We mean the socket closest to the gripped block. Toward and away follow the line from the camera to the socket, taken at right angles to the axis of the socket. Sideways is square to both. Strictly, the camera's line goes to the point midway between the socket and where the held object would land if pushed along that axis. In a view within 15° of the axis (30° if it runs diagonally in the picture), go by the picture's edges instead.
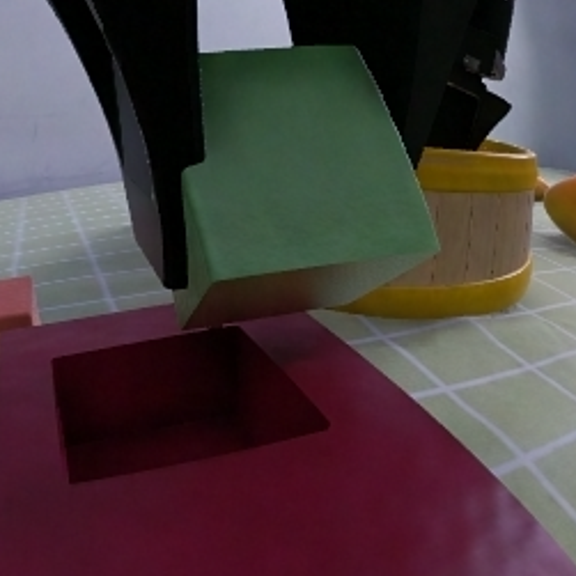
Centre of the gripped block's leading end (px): [297, 295]
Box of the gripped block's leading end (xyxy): [177, 247, 446, 333]
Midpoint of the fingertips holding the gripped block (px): [260, 250]
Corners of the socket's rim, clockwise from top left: [47, 356], [237, 324], [336, 429], [64, 485]
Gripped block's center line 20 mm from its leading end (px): [264, 178]
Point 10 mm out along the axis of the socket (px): [169, 330]
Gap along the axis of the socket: 13.4 mm
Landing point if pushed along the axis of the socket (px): [293, 372]

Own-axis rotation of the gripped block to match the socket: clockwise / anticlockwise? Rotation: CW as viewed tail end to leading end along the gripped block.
Anticlockwise

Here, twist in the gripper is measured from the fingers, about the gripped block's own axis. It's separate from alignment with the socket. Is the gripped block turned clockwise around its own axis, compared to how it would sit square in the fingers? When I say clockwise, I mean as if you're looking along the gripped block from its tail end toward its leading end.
Yes

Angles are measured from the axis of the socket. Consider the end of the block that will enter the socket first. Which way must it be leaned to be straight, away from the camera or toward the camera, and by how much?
Away from the camera, 32°

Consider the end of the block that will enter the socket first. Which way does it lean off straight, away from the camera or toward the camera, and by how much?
Toward the camera, 32°

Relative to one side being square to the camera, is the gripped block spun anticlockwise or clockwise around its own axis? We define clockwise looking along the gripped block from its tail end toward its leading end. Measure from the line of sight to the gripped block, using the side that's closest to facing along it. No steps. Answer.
Anticlockwise

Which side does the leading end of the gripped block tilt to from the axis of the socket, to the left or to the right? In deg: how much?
12° right

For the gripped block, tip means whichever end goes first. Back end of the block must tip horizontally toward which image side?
Right

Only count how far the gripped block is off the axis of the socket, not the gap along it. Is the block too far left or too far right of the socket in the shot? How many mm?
Right, 20.1 mm
